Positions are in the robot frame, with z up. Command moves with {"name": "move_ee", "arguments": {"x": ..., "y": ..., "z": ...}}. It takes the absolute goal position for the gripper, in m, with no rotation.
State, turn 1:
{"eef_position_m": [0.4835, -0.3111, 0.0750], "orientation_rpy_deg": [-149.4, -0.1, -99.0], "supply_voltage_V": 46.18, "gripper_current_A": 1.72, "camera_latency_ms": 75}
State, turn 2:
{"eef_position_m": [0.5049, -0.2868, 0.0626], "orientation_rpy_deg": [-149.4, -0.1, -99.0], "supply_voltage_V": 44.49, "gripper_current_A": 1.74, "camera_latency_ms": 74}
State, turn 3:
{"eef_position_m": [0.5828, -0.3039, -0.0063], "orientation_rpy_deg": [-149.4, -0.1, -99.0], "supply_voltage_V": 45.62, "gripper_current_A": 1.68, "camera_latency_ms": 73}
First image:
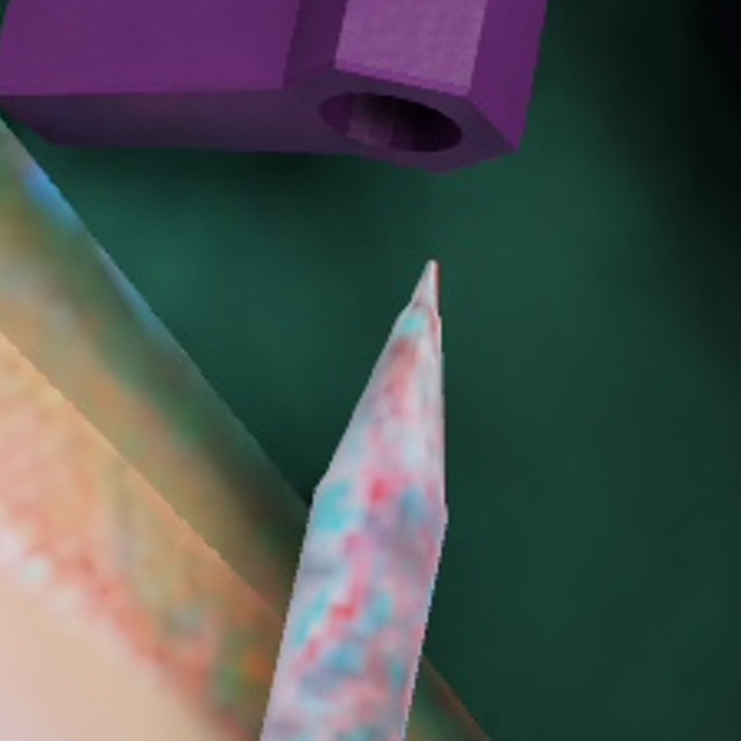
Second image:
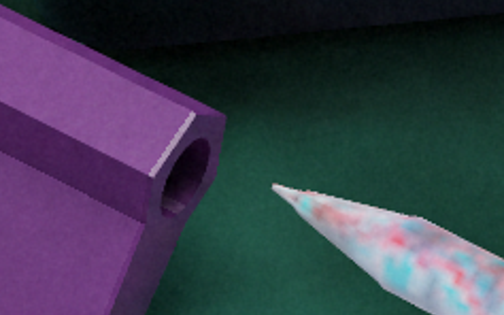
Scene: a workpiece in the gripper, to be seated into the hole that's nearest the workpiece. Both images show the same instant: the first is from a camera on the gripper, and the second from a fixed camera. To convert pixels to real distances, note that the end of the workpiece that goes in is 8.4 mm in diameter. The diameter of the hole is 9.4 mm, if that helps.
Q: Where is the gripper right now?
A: [0.5828, -0.3039, -0.0063]
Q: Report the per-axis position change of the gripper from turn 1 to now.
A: [0.0993, 0.0072, -0.0813]
